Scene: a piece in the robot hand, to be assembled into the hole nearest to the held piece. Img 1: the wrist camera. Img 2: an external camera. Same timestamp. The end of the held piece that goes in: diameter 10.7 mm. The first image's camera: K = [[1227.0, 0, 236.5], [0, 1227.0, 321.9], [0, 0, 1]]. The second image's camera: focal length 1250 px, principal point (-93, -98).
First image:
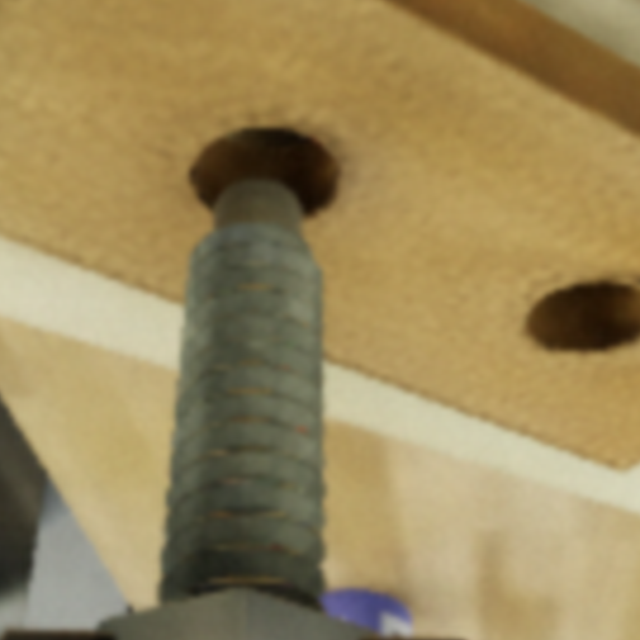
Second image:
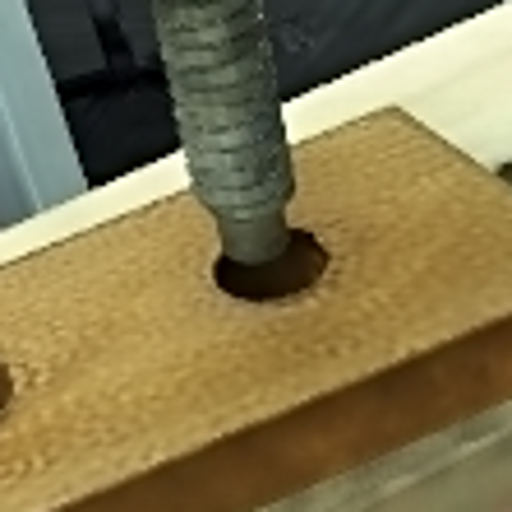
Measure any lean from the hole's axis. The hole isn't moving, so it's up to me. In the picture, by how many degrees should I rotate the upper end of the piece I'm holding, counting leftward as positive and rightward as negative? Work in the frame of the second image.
4.5°

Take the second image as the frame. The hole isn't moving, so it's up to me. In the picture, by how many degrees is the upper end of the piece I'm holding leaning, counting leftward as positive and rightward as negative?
-4.5°

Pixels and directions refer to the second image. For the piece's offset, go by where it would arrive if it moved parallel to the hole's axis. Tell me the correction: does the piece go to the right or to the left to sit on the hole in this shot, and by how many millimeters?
To the right, 0.9 millimeters

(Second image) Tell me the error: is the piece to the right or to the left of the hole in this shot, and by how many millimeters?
To the left, 0.9 millimeters

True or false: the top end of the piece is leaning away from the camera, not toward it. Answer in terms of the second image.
False

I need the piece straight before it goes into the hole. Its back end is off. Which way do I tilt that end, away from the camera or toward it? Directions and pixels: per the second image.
Away from the camera.

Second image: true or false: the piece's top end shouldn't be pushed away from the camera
false

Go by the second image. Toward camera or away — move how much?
1.7 mm toward the camera.

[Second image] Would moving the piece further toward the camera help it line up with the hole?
Yes
